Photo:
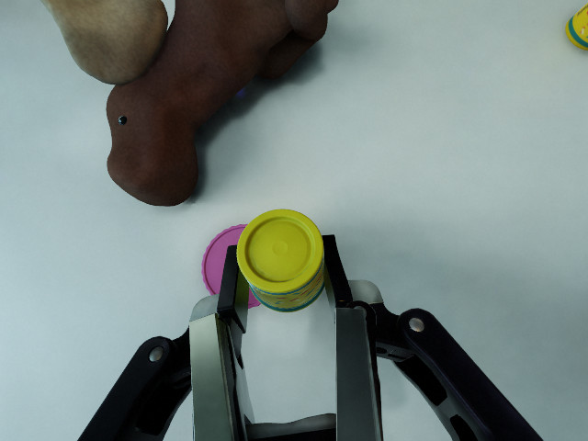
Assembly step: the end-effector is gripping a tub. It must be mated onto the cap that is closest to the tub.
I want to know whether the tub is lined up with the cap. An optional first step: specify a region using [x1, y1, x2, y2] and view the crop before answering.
[120, 130, 430, 440]
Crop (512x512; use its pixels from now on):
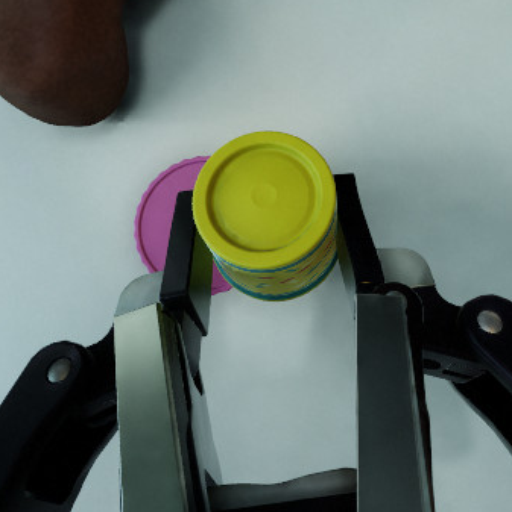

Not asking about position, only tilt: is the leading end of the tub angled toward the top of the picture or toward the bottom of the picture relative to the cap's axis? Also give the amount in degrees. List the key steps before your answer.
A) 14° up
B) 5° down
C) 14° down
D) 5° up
Leading end at (277, 233)
30 mm back along its center line: (269, 211)
If it were straight, that would be at (281, 236)
The difference has a component of 24.8 px toward the top of the picture
At about 3.47 px/mm, that's 24.8 / 3.47 = 7.1 mm
Its rear end leans asin(7.1 / 30) = 14° that way, so its leading end points toward the bottom of the picture
Final answer: C

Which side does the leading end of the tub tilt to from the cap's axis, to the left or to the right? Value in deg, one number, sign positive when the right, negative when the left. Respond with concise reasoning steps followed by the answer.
Leading end at (277, 233)
30 mm back along its center line: (269, 211)
If it were straight, that would be at (281, 236)
The difference has a component of 12.2 px to the left
At about 3.42 px/mm, that's 12.2 / 3.42 = 3.6 mm
Its rear end leans asin(3.6 / 30) = 7° that way, so its leading end points to the right
Final answer: +7

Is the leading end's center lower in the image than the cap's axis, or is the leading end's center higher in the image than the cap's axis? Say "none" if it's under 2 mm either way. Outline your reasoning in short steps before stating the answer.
Leading end at (277, 233), cap at (205, 223)
Gap along the axis ≈ 9.8 mm
Pushed straight on, it lands at (276, 232)
Its miss has a component of 9.0 px toward the bottom of the picture
Scale that way ≈ 2.65 px/mm
Offset = 9.0 / 2.65 = 3.4 mm
Final answer: Lower
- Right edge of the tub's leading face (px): (342, 231)
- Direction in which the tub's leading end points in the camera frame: [0.05, 0.40, 0.91]
